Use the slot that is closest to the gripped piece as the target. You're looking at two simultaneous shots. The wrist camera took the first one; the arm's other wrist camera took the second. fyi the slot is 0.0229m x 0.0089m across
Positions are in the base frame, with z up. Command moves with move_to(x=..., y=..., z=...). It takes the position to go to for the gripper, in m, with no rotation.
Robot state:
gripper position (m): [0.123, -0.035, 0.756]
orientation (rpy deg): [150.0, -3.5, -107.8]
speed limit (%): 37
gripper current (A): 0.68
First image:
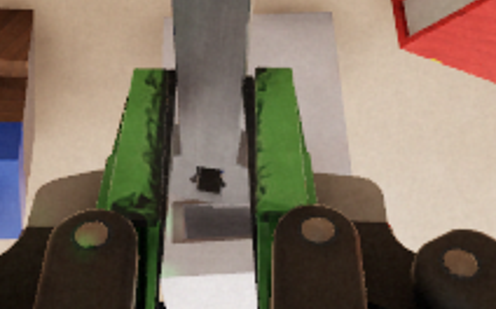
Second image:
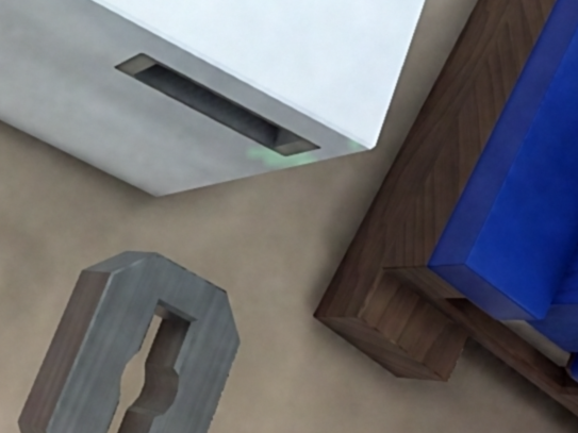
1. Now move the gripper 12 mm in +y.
move_to(x=0.123, y=-0.023, z=0.756)
